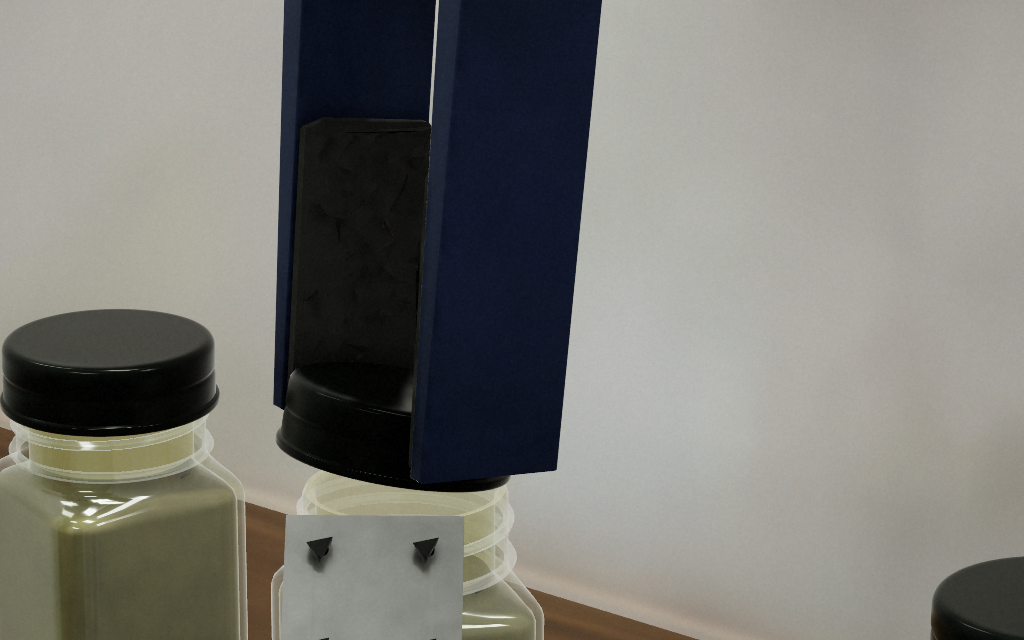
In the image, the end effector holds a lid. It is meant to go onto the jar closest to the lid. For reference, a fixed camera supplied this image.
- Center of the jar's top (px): (405, 487)
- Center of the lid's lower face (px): (392, 459)
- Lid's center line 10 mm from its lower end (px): (402, 404)
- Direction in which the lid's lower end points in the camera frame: [-0.17, 0.97, 0.18]
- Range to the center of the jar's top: 61.9 cm
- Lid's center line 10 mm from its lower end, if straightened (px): (392, 405)
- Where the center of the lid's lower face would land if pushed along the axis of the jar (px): (392, 483)
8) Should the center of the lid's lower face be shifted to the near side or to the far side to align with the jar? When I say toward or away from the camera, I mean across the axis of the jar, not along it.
Near side
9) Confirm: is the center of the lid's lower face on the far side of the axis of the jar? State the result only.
Yes
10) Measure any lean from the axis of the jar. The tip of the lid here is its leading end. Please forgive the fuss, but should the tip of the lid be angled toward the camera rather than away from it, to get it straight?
No
